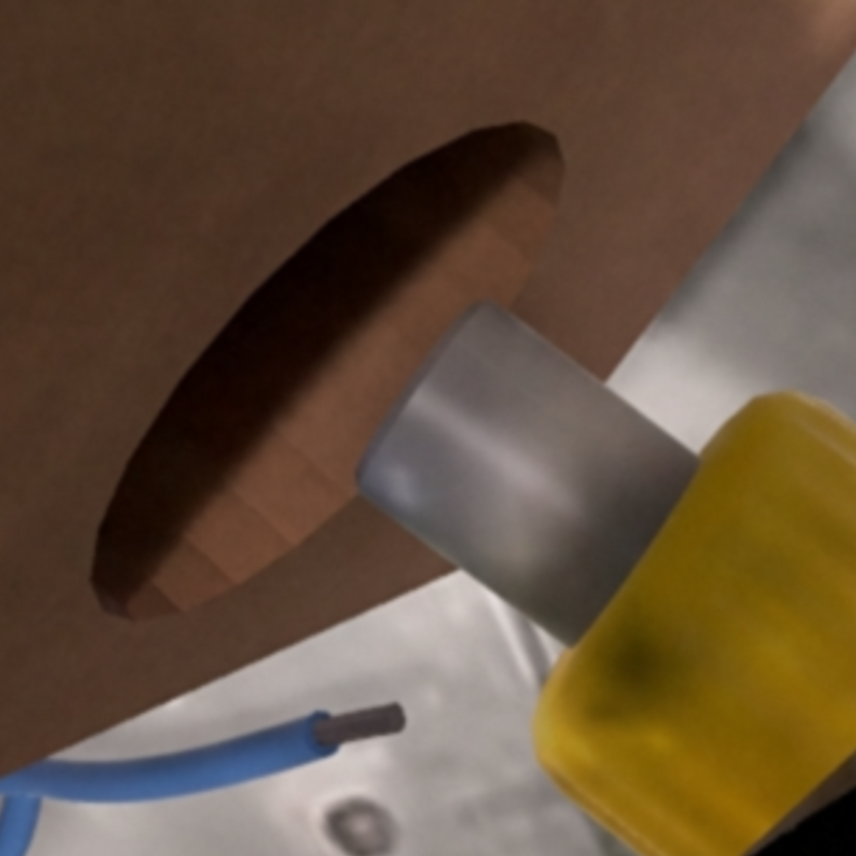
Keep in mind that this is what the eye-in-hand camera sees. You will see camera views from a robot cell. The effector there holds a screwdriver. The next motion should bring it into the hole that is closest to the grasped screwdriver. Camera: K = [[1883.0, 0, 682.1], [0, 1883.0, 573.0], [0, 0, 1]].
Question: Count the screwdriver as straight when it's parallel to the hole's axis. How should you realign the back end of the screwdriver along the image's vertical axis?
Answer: Tilt it down

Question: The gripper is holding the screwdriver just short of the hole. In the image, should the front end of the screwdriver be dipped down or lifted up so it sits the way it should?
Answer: up

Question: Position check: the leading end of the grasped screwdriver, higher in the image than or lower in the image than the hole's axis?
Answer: Higher

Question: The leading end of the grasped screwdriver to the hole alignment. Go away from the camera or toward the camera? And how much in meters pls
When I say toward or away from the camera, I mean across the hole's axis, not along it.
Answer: Toward, 0.0028 m

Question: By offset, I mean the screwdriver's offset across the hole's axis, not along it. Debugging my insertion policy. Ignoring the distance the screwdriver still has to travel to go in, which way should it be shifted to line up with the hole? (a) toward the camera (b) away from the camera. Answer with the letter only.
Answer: a

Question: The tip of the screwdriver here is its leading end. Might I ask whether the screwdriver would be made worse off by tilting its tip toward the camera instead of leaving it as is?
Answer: Yes

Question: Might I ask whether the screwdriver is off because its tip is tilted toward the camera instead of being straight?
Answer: Yes
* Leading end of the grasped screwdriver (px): (412, 386)
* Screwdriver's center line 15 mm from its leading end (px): (690, 594)
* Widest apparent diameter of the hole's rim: 650 px
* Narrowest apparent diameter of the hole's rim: 214 px
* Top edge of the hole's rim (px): (560, 144)
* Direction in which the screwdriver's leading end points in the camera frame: [-0.80, -0.60, -0.08]
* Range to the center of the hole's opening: 8.0 cm
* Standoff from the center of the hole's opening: 0.0015 m
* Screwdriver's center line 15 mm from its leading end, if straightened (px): (669, 619)
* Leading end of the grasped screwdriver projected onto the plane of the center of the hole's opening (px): (387, 363)
